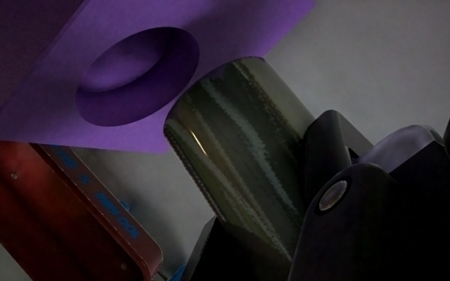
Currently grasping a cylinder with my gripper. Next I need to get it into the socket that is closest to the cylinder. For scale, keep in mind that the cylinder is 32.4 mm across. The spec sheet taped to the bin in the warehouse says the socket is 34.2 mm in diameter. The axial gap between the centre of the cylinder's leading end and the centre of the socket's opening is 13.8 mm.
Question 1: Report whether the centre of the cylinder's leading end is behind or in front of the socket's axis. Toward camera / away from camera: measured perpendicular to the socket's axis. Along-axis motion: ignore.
Behind

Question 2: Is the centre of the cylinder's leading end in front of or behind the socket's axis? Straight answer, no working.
Behind

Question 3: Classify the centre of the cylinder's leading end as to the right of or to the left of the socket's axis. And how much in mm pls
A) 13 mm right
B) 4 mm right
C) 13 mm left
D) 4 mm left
A

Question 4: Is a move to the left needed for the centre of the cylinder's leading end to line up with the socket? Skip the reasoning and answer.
Yes
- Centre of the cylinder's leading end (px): (217, 102)
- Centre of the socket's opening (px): (141, 81)
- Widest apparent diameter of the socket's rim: 138 px
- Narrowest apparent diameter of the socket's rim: 79 px
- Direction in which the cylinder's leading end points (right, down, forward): [-0.55, -0.76, 0.35]
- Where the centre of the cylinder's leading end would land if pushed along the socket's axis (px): (189, 65)
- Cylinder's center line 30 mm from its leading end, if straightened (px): (288, 197)
